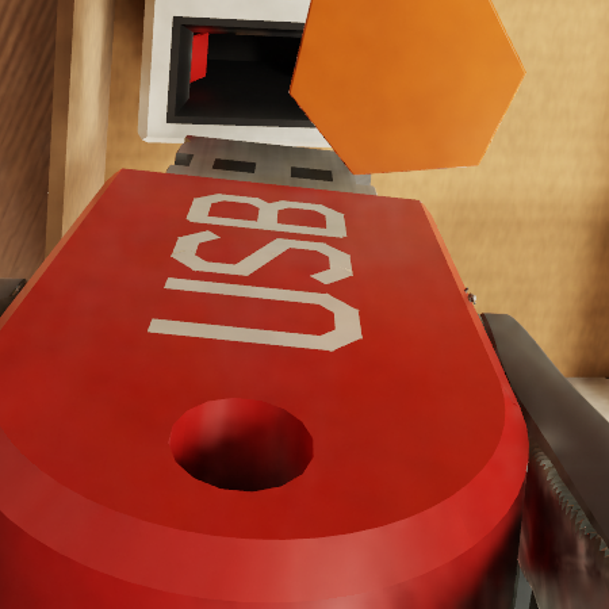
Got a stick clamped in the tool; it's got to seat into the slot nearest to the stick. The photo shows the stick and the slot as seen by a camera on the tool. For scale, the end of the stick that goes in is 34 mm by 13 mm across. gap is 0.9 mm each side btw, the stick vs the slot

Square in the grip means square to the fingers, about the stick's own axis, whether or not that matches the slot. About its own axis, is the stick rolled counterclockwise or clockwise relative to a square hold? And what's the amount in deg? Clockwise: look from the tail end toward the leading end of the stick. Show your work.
Across its leading end, its midline runs from [184, 166] to [360, 185]
Square in the fingers, that would run from [184, 169] to [360, 182]
So it's rolled about 2° clockwise
So: clockwise, 2°

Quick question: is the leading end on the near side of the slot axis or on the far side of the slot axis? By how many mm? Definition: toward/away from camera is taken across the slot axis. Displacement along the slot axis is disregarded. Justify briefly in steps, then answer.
Leading end at [272, 176], slot at [279, 74]
Gap along the axis ≈ 9.6 mm
Pushed straight in, it lands at [269, 152]
Its miss has a component of 74.5 px to the far side
Scale that way ≈ 4.68 px/mm
Offset = 74.5 / 4.68 = 15.9 mm
So: far side, 15.9 mm

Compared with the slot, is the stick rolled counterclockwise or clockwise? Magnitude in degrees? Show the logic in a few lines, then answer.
Across its leading end, its midline runs from [184, 166] to [360, 185]
Matched to the slot, that would run from [184, 169] to [360, 182]
So it's rolled about 2° clockwise
So: clockwise, 2°

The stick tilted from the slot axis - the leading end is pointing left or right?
right

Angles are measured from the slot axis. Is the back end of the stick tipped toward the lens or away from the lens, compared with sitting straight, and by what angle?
Toward the lens, 12°

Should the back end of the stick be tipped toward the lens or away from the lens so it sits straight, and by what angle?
Away from the lens, 12°

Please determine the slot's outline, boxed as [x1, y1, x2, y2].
[176, 26, 380, 120]

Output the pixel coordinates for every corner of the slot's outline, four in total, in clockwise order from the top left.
[182, 26], [380, 35], [371, 120], [176, 114]

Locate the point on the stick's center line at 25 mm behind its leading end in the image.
[267, 223]

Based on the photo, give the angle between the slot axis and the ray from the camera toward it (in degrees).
22°

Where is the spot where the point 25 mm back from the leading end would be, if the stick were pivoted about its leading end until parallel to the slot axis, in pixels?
[283, 252]
